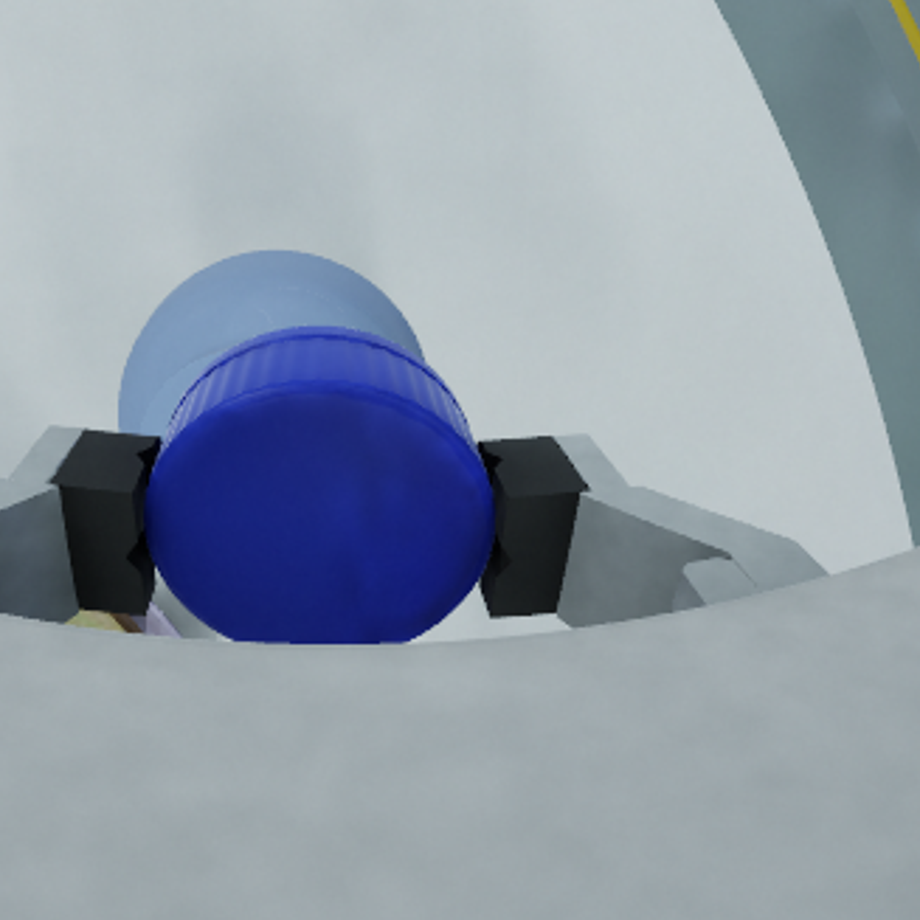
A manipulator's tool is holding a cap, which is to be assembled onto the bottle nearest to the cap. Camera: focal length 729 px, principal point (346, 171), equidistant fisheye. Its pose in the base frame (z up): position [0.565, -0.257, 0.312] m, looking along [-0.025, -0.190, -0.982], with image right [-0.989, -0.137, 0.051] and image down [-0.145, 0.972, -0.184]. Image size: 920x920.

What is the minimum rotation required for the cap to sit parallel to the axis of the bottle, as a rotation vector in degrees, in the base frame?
[16, 1, 0]
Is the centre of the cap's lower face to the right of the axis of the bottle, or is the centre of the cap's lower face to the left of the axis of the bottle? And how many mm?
right, 8.7 mm
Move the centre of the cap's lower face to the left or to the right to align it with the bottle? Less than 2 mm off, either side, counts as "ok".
left
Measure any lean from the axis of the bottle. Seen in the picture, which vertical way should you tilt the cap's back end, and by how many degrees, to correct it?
Up, 16°
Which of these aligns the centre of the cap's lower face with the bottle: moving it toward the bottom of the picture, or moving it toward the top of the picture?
down
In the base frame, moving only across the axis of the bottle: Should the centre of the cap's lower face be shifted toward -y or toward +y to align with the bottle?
+y
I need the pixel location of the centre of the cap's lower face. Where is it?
(318, 466)
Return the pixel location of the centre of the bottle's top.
(256, 466)
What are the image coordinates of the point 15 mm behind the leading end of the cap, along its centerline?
(318, 528)
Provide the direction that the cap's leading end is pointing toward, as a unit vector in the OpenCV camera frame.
[-0.03, -0.10, 0.99]
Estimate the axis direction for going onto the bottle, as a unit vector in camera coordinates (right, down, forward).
[-0.05, 0.18, 0.98]
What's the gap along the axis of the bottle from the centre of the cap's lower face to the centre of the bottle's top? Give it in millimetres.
Hard to tell from nearly end-on: roughly 0 to 10 mm. A side view would settle it.
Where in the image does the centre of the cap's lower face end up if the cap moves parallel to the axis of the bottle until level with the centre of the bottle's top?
(318, 455)
